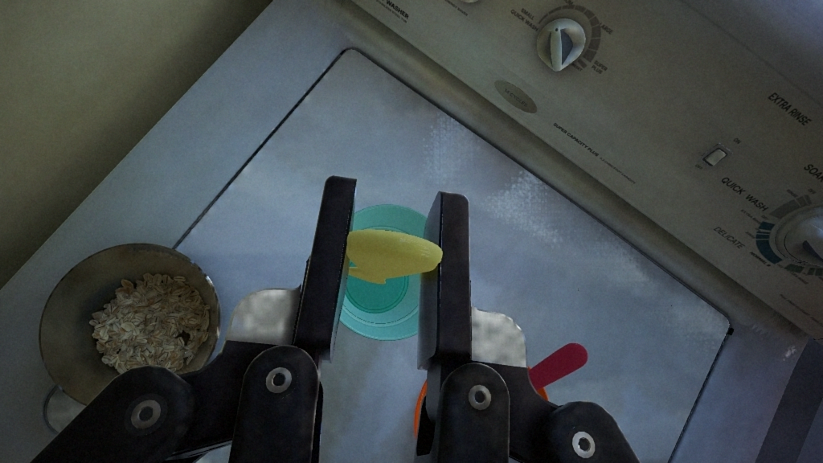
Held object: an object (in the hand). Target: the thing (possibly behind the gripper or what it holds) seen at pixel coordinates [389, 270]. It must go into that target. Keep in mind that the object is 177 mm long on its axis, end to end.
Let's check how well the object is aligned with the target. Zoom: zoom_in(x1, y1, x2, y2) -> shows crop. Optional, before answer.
zoom_in(230, 80, 510, 360)
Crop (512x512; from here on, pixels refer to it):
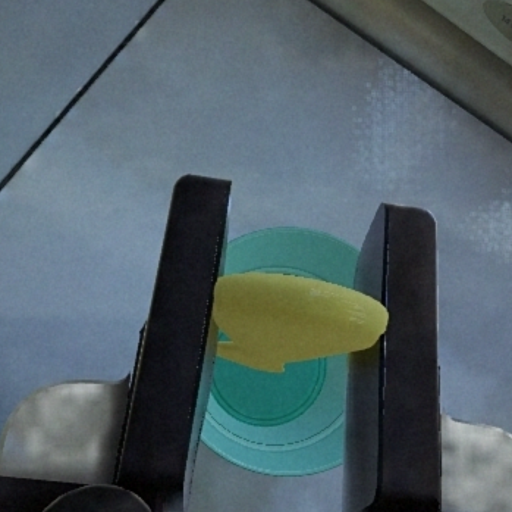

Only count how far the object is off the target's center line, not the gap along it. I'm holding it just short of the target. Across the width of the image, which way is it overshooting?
To the left.

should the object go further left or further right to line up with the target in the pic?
further right

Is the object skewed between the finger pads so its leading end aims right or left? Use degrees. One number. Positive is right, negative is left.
-0.1

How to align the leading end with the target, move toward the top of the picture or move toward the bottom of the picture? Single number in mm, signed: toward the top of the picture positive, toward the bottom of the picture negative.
7.6

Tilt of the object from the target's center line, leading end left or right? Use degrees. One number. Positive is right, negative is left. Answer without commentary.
0.8

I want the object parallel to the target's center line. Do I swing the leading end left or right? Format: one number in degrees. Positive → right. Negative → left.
-0.8
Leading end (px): [265, 369]
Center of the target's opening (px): [291, 348]
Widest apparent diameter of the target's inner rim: 242 px
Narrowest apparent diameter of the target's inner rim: 238 px
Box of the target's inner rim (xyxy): [169, 231, 407, 472]
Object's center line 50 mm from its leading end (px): [273, 362]
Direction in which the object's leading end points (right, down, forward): [-0.13, 0.16, 0.98]
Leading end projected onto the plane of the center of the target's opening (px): [264, 370]
